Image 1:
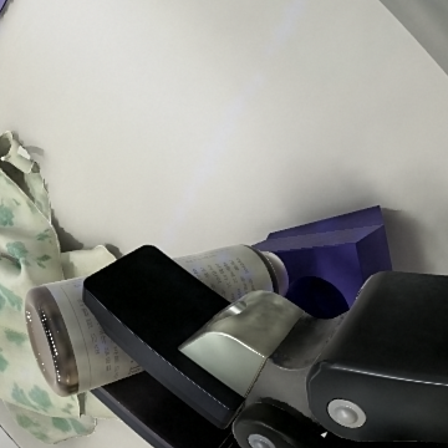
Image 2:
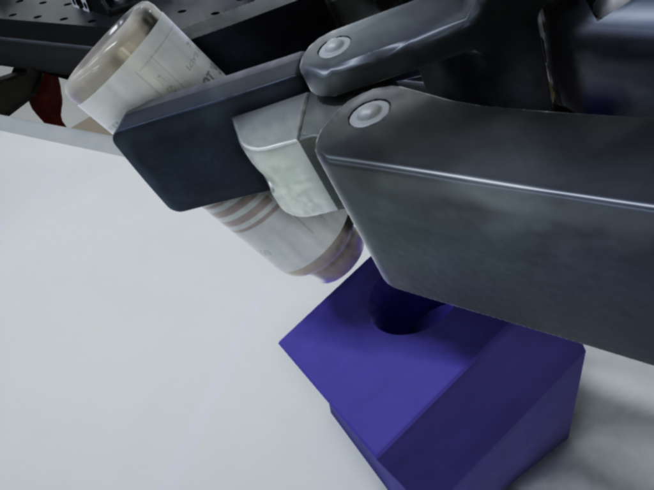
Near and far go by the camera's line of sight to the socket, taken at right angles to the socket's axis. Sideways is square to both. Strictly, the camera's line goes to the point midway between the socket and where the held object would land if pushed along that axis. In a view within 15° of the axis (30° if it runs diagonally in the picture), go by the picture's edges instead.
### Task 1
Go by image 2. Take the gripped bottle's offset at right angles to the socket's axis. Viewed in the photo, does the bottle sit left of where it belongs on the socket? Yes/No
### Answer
Yes
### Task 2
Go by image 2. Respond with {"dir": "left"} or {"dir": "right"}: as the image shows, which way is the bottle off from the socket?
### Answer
{"dir": "left"}
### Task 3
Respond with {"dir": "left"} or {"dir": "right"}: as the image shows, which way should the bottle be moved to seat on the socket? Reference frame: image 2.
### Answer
{"dir": "right"}
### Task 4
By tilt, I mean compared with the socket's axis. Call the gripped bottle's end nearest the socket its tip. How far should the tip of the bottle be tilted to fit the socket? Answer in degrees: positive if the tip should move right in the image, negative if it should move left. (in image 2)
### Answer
-9.4°
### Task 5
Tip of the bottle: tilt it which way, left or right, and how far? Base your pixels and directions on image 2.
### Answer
9.4° to the left
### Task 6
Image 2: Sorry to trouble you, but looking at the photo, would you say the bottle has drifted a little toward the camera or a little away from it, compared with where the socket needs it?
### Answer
away
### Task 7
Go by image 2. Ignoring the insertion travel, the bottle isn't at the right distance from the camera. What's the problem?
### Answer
It's too far from the camera.
